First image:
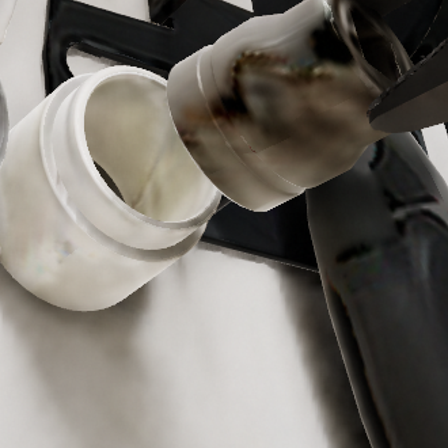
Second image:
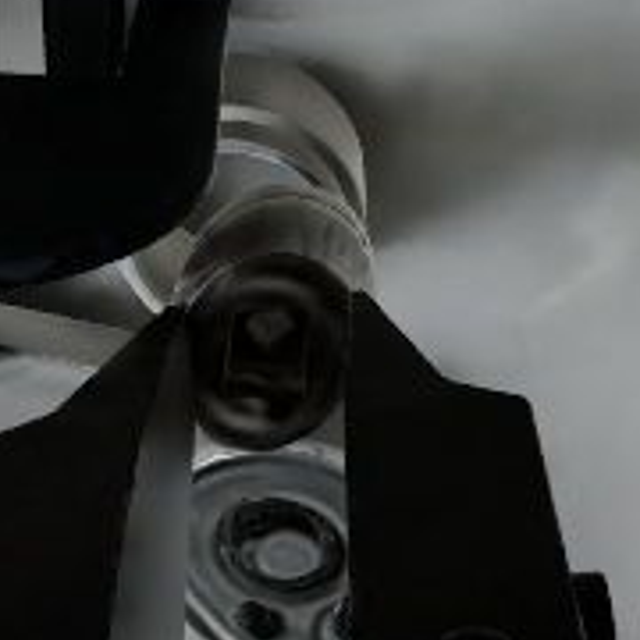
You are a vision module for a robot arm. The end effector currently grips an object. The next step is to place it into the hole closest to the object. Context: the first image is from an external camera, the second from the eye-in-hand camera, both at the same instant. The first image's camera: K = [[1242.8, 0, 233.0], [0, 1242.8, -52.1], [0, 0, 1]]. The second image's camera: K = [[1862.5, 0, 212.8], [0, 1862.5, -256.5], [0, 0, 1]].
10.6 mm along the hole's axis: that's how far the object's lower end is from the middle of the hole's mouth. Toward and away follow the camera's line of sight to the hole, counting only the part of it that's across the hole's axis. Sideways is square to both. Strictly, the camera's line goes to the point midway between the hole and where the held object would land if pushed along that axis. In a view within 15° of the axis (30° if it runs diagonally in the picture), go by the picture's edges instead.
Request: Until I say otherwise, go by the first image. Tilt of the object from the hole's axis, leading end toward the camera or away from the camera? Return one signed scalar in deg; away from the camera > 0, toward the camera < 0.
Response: -9
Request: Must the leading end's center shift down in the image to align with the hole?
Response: no
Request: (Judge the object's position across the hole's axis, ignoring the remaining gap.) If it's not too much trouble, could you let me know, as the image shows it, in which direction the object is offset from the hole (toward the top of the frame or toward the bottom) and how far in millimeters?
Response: Toward the bottom of the frame, 5 mm
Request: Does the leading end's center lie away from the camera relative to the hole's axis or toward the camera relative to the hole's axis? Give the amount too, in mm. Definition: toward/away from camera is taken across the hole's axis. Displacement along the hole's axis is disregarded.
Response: toward, 2 mm
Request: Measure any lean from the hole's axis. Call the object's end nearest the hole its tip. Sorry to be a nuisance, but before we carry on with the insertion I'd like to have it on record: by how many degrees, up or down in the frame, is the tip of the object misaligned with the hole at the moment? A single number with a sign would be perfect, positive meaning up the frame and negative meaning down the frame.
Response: +8°
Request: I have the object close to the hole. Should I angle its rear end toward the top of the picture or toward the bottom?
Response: Top
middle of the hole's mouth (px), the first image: (153, 146)
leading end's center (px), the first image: (221, 138)
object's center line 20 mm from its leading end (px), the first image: (352, 58)
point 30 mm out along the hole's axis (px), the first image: (306, 13)
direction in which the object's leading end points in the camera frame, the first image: [-0.75, 0.52, 0.41]
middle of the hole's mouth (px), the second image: (234, 242)
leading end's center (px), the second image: (277, 281)
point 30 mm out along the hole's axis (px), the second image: (219, 416)
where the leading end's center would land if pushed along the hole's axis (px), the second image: (279, 227)
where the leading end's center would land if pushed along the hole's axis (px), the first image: (169, 181)
